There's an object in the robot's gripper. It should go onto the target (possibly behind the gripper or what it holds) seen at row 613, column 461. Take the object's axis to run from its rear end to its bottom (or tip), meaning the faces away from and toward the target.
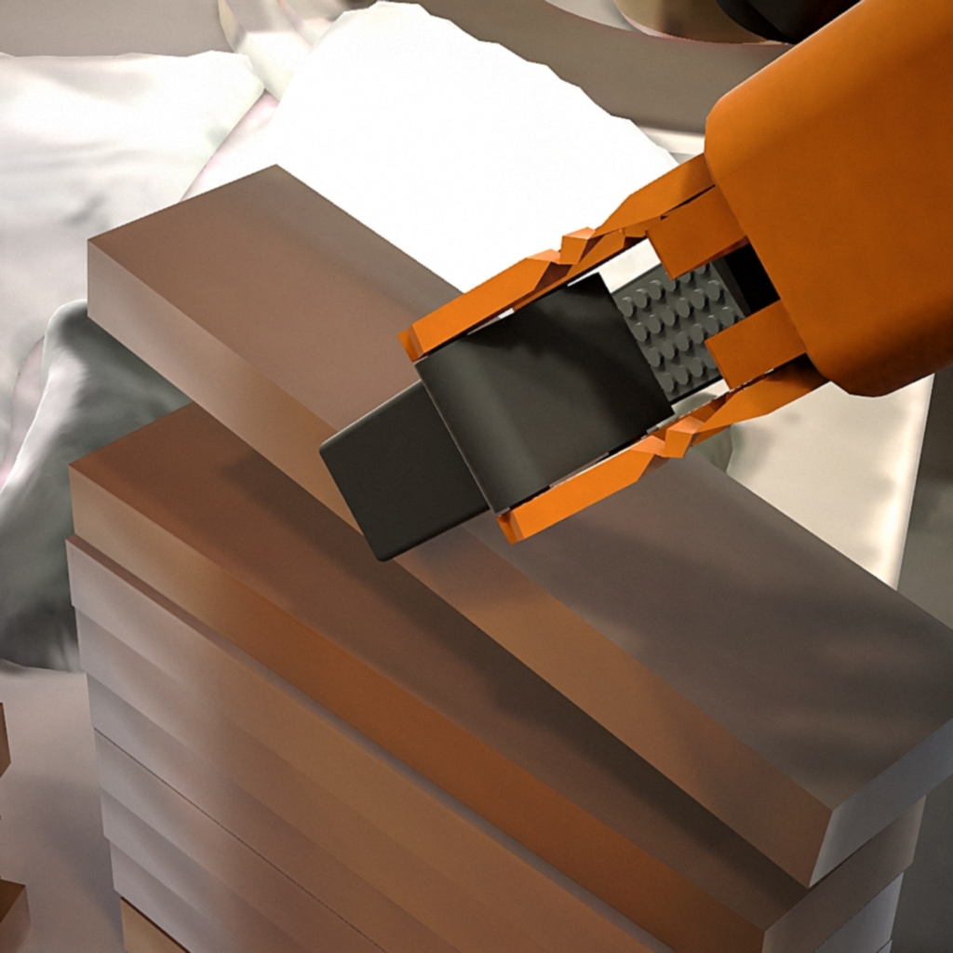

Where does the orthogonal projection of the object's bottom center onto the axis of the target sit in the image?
(465, 482)

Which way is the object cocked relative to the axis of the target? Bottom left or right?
left

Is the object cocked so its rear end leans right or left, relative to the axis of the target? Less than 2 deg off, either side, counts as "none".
right

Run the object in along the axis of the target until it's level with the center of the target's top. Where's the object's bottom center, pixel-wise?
(493, 646)

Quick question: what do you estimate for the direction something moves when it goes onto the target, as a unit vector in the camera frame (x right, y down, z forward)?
[-0.03, 0.81, 0.59]

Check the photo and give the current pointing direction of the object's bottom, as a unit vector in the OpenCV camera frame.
[-0.11, 0.76, 0.64]

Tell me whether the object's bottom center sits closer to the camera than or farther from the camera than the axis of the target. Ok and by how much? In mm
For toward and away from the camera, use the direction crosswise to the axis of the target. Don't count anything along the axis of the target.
closer, 9.0 mm

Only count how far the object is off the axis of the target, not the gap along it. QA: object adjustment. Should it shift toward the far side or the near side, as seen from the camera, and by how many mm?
Far side, 9.0 mm

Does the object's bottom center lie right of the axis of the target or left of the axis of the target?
right

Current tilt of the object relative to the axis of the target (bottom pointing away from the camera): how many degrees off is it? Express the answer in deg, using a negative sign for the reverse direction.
4.0

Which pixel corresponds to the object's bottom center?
(499, 514)

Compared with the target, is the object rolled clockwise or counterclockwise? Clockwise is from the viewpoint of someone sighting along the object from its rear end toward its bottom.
clockwise

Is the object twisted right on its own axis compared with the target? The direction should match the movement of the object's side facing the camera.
no
